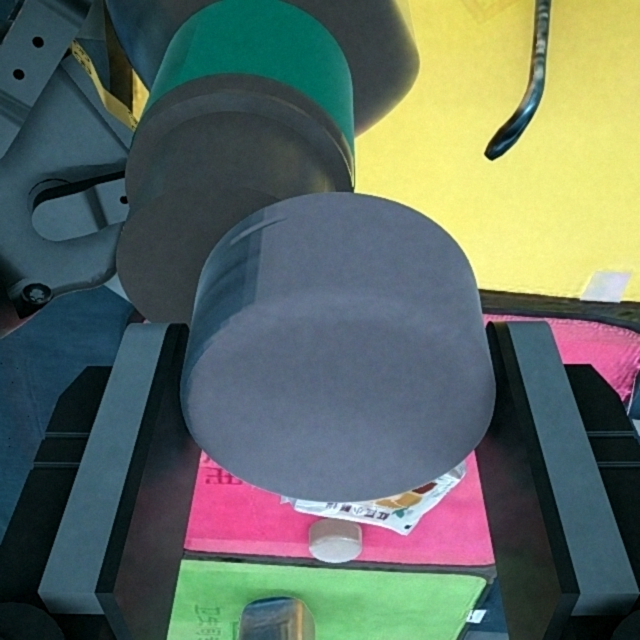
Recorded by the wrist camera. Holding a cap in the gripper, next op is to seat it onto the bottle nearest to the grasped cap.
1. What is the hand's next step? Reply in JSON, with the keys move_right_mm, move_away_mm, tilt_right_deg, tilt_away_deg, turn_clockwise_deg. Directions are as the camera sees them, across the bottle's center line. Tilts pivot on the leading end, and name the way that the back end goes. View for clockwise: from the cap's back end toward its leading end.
{"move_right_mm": -16.1, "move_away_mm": -0.8, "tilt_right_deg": 1, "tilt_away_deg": 1, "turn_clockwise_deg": 0}
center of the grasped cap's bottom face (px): (336, 308)
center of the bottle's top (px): (226, 277)
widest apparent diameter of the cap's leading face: 279 px
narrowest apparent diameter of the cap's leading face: 209 px
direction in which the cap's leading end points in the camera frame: [0.02, -0.68, 0.74]
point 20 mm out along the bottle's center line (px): (210, 382)
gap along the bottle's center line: 4.1 mm
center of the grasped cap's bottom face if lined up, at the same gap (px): (223, 296)
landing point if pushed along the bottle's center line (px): (336, 289)
